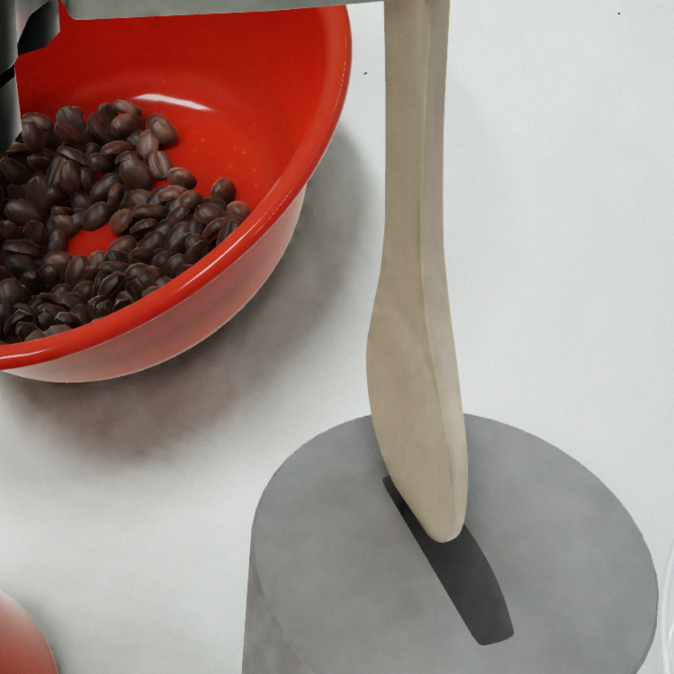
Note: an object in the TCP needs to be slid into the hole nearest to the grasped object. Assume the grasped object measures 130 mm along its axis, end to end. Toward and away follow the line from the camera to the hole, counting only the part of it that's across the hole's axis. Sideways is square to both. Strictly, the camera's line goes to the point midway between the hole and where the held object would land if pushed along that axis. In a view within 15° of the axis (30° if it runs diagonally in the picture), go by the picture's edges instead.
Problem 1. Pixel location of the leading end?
(417, 511)
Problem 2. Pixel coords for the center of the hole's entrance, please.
(451, 549)
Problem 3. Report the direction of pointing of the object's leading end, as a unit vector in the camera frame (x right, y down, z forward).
[0.15, 0.70, 0.70]
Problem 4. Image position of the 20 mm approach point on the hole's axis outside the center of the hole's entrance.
(478, 467)
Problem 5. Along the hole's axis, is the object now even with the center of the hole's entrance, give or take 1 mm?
yes
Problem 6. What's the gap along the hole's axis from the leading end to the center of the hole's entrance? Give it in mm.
0.8 mm
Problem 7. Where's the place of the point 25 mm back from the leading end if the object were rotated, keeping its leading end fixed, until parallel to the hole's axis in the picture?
(446, 403)
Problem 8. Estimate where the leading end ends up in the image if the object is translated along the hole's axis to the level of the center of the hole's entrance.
(416, 513)
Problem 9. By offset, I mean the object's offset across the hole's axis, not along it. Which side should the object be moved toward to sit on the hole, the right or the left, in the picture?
right
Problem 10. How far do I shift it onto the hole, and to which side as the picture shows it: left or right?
6.9 mm to the right
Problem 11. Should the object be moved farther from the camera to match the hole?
No
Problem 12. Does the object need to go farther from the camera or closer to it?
Closer to the camera, by 5.2 mm.
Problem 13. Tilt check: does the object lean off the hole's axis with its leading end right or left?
right
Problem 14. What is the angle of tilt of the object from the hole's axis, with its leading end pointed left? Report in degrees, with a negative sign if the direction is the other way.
-10
